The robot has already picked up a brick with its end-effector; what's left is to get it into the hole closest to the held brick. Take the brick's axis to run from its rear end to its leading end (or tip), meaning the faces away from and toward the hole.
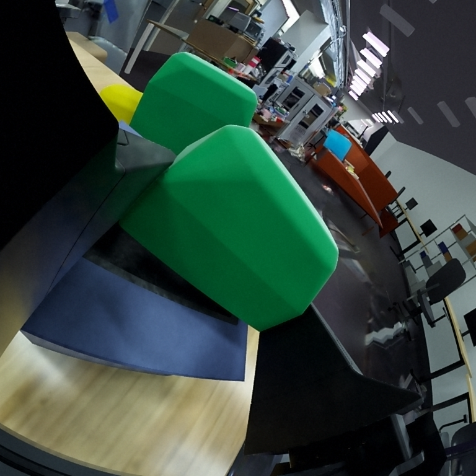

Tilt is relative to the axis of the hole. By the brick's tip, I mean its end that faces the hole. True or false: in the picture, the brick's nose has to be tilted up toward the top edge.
True
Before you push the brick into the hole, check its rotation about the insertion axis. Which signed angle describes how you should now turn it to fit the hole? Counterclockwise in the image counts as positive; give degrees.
+14°
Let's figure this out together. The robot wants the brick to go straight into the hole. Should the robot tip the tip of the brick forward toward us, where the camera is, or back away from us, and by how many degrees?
Back away from us, 8 degrees.
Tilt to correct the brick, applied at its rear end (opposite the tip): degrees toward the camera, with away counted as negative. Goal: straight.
8°
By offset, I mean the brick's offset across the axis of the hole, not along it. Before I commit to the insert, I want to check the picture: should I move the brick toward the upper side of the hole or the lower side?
Move it toward the upper side in the picture.
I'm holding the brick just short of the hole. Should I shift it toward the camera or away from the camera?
I should shift it toward the camera.
